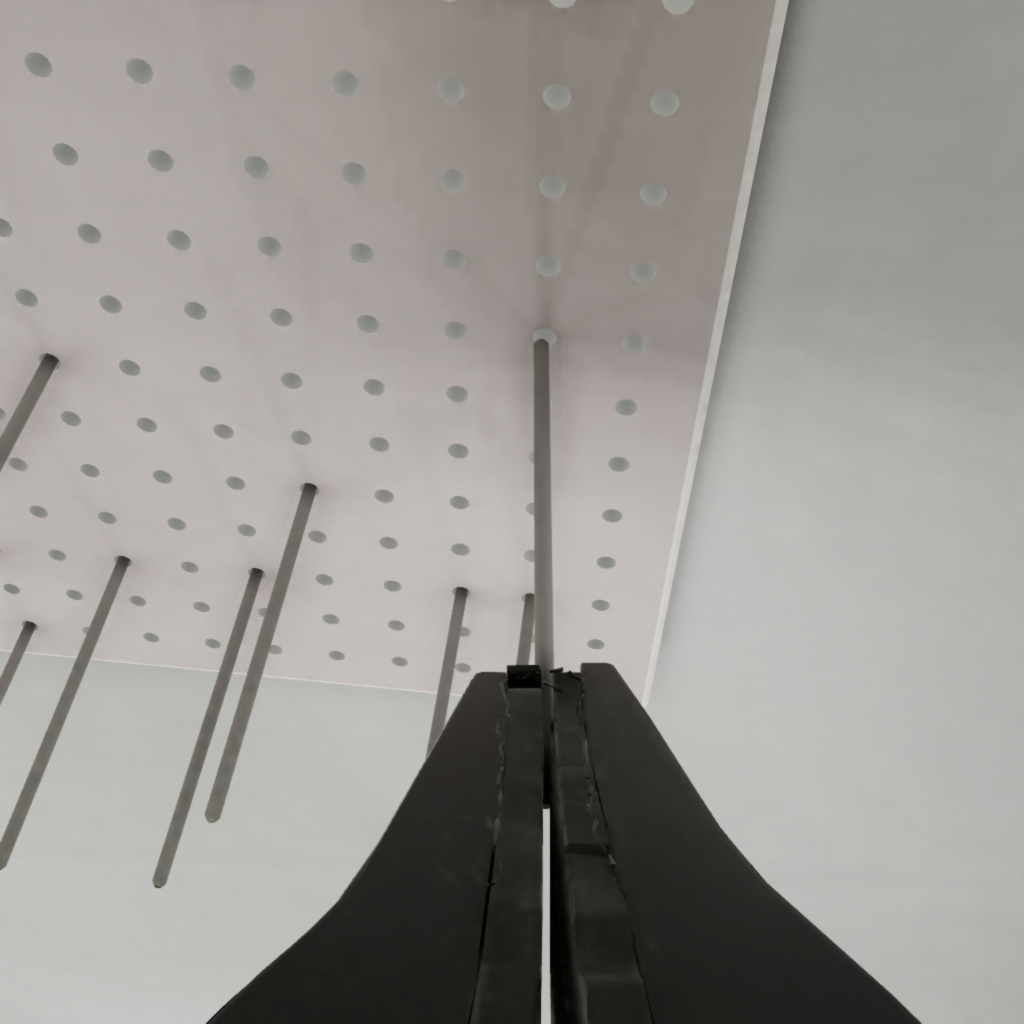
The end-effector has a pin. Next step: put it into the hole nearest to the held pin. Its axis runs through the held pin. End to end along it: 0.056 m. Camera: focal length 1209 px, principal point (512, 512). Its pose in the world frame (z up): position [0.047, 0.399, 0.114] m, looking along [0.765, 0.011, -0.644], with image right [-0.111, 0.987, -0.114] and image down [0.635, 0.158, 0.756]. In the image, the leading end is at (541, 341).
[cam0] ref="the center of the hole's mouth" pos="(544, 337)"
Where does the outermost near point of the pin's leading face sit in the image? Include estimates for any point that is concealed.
(541, 335)

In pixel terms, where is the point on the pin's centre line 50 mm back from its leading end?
(545, 745)

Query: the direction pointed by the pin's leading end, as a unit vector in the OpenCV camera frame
[0.01, -0.77, 0.64]

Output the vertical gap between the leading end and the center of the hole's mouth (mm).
1 mm

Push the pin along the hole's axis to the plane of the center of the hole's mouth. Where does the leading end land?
(541, 336)

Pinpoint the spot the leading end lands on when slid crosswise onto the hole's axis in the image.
(543, 342)

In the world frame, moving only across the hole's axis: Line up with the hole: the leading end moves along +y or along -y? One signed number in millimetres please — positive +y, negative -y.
0

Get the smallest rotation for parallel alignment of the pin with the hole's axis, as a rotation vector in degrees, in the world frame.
[6, 0, 0]

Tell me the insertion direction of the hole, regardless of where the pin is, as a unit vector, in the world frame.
[0.00, 0.00, -1.00]

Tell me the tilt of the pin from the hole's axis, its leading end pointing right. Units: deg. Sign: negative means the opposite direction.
-6

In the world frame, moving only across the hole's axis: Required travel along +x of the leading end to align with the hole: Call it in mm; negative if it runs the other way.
0
